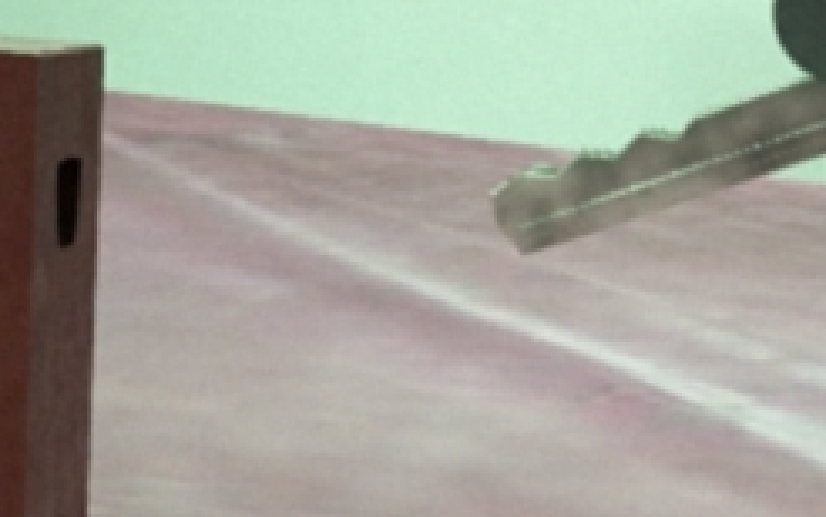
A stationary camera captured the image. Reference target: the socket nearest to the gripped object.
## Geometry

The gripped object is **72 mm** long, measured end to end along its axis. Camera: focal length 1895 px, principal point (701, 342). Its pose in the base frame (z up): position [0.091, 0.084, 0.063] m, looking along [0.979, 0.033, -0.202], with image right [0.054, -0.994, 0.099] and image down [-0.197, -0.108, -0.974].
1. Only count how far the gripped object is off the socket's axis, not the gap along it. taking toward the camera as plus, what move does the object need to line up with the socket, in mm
-1 mm
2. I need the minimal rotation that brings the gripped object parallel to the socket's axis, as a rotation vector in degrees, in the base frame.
[25, 1, 11]
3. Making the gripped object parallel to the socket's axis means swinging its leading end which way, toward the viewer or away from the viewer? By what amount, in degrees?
Toward, 16°
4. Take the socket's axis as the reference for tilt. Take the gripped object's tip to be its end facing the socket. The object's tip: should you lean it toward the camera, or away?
toward
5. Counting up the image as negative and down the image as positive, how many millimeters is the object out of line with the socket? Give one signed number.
-2 mm
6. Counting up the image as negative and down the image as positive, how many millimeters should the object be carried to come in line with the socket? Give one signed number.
+2 mm
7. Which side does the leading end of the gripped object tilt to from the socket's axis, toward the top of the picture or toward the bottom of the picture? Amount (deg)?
Down, 23°
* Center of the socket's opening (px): (68, 202)
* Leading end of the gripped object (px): (504, 222)
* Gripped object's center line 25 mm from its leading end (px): (798, 122)
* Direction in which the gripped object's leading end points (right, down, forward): [-0.92, 0.29, 0.25]
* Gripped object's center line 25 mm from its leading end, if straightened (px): (816, 253)
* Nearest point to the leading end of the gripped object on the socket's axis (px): (503, 245)
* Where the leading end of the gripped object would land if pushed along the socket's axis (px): (64, 179)
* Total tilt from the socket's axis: 28°
